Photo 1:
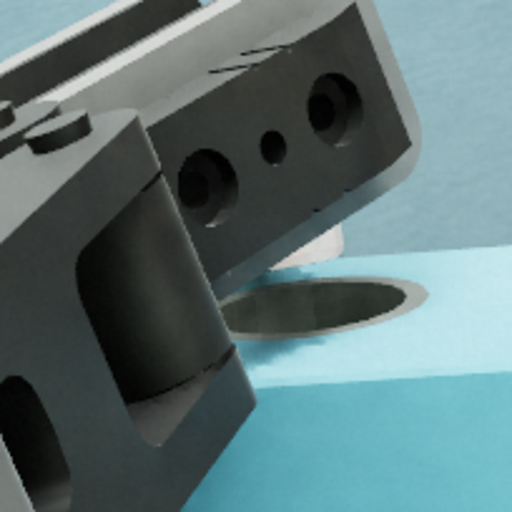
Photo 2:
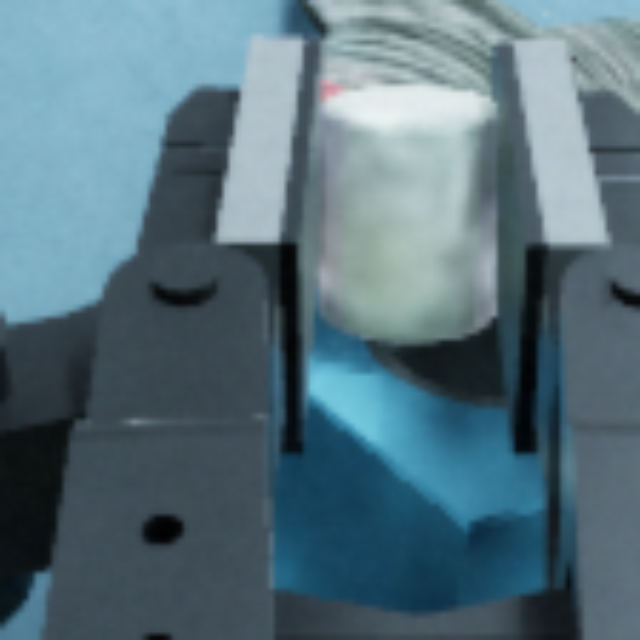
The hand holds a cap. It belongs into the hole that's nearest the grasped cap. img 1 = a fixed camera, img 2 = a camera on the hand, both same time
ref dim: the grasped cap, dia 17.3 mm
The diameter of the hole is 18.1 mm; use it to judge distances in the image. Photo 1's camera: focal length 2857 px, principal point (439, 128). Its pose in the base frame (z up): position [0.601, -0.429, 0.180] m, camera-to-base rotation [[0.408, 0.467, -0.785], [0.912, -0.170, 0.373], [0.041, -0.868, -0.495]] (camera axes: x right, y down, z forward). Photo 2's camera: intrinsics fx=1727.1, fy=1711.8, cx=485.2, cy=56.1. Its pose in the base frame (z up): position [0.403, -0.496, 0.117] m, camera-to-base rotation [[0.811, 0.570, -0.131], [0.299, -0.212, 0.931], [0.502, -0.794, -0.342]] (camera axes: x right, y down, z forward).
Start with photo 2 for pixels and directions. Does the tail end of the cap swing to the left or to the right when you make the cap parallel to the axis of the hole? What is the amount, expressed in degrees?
right, 8.9 degrees
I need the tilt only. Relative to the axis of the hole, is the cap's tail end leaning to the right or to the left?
left
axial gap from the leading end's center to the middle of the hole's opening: 2.8 mm
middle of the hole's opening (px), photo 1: (308, 307)
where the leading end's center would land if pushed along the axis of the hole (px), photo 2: (402, 341)
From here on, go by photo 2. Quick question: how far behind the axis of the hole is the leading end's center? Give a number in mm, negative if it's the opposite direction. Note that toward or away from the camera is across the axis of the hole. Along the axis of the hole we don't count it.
-0.7
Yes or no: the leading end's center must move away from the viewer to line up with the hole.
yes
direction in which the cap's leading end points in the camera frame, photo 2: [-0.03, 0.98, 0.18]
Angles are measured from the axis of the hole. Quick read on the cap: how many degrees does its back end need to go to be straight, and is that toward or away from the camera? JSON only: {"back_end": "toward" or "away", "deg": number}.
{"back_end": "toward", "deg": 5.2}
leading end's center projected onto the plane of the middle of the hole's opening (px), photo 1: (255, 298)
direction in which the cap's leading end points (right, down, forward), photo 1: [0.13, 0.99, 0.00]
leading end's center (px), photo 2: (406, 315)
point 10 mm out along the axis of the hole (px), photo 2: (495, 260)
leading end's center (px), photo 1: (252, 269)
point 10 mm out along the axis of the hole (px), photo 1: (295, 200)
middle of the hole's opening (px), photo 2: (477, 352)
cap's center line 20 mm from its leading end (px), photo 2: (411, 118)
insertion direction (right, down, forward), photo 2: [-0.18, 0.95, 0.27]
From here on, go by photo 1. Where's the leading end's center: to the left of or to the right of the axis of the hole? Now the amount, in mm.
left, 4.7 mm
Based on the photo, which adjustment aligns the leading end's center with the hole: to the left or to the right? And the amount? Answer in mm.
right, 4.7 mm
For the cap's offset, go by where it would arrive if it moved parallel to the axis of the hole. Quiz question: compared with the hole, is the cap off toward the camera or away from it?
Away from it
